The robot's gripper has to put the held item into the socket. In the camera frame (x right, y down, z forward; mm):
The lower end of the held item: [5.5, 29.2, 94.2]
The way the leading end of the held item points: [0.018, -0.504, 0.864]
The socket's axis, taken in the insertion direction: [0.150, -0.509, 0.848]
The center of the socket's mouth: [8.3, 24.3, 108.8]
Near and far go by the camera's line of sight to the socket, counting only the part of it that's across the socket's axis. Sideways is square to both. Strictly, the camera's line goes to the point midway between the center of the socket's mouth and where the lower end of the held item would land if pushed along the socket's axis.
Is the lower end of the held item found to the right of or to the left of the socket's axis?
Left

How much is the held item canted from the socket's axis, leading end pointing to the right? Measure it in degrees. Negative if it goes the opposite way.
-8

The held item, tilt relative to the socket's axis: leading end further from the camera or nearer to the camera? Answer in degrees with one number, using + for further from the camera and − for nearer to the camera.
1

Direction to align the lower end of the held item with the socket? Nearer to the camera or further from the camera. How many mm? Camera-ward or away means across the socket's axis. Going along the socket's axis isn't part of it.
3 mm further
